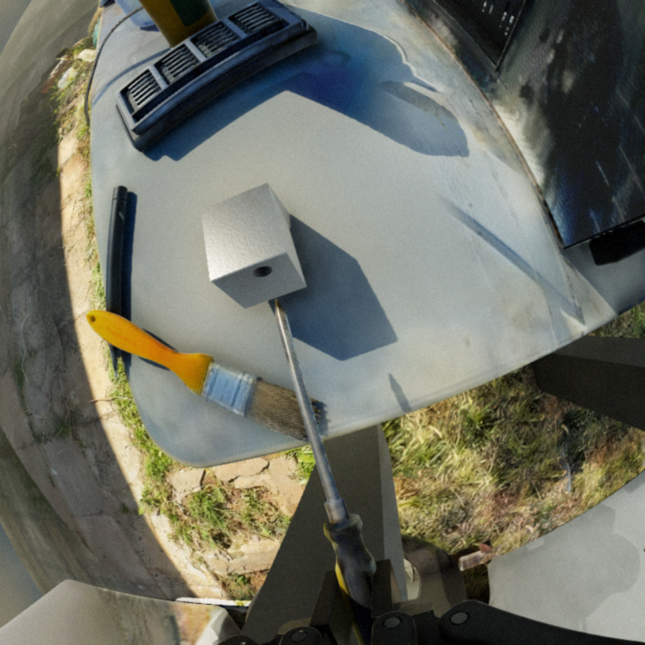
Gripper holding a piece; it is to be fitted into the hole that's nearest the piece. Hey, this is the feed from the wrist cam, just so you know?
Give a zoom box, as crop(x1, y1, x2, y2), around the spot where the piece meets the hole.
crop(210, 240, 340, 370)
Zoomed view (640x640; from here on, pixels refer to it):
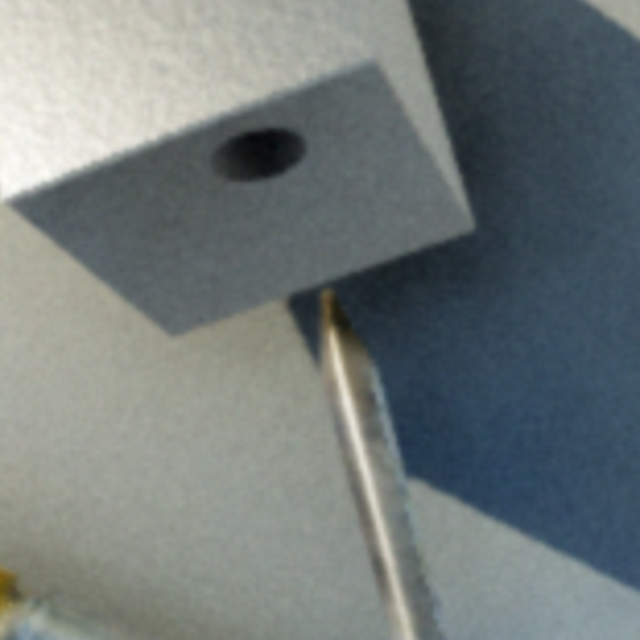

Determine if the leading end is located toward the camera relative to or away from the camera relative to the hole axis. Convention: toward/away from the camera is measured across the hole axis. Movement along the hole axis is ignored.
toward

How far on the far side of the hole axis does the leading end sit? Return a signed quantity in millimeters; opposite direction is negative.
-2.9

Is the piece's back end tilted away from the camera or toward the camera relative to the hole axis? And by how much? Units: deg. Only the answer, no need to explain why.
away, 0.5°

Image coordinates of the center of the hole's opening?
[258, 155]

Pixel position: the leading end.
[327, 291]

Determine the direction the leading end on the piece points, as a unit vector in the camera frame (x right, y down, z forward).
[-0.27, -0.92, 0.30]

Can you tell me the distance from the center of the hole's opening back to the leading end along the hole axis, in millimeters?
16.3 mm

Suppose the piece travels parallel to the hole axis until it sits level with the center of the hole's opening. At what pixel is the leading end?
[287, 132]
